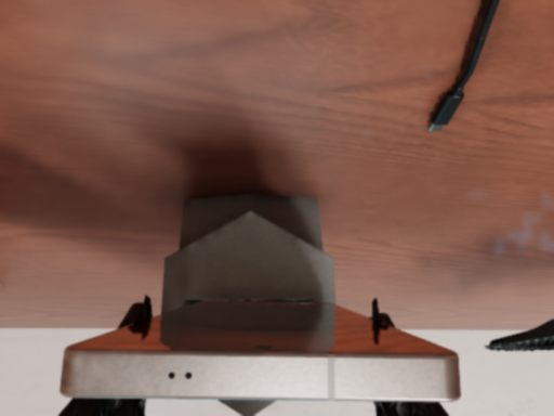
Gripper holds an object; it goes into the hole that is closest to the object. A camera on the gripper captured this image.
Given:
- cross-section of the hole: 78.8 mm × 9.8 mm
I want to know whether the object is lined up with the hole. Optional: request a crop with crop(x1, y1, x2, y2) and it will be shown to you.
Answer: crop(120, 86, 450, 416)
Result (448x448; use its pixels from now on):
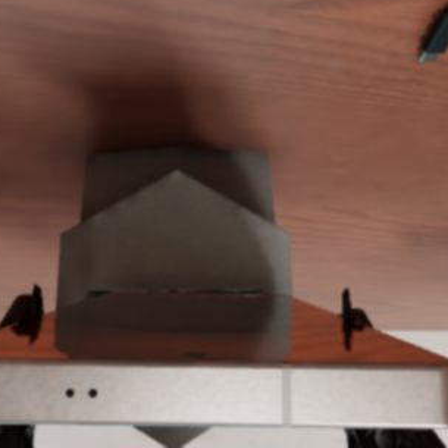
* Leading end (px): [198, 302]
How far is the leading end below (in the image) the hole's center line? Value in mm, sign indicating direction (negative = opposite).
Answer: 0.4
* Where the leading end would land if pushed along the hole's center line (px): [198, 302]
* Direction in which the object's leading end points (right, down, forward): [-0.02, 0.18, 0.98]
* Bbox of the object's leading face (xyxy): [112, 290, 282, 313]
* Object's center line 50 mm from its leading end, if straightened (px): [198, 300]
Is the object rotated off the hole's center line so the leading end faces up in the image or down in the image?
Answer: Up
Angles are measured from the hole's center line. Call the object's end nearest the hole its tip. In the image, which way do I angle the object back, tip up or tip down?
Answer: Tip down
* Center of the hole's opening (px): [175, 301]
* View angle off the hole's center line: 2°
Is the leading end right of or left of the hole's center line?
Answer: Right
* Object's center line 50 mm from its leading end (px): [197, 313]
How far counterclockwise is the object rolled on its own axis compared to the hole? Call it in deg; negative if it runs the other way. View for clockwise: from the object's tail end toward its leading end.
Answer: -1
